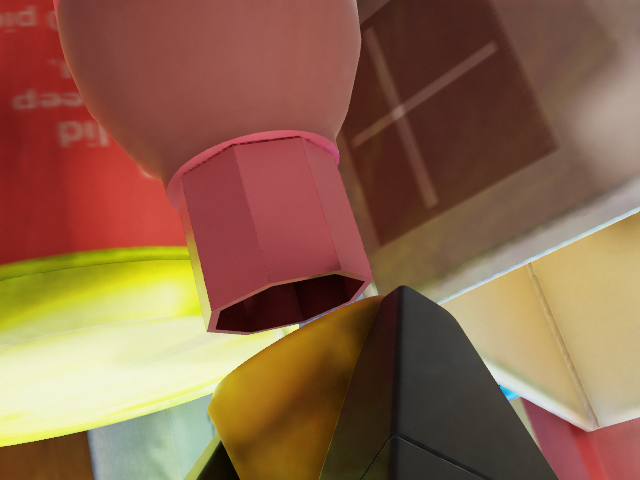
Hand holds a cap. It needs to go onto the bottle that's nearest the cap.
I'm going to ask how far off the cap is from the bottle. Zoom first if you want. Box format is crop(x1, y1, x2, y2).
crop(140, 150, 470, 480)
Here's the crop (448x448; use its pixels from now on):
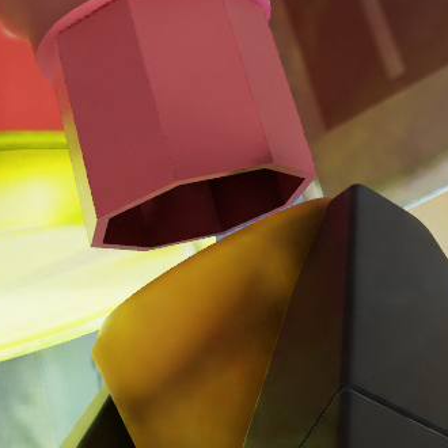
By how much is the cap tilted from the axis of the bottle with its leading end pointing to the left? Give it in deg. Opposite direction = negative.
12.9
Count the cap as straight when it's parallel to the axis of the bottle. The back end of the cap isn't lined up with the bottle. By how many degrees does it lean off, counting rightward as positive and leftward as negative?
+12.9°
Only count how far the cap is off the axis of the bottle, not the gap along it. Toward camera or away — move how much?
3.6 mm away from the camera.
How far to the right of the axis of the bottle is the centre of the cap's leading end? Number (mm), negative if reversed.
0.3
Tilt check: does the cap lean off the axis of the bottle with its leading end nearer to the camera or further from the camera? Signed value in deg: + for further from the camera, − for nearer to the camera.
-2.6
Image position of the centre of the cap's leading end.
(221, 265)
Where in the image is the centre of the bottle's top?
(203, 211)
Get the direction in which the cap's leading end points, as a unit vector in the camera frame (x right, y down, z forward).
[-0.48, -0.83, 0.28]
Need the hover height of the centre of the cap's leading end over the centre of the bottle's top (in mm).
7.7 mm
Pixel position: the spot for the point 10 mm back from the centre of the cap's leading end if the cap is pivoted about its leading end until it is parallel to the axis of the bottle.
(245, 352)
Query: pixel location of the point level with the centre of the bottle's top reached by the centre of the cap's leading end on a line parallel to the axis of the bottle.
(203, 202)
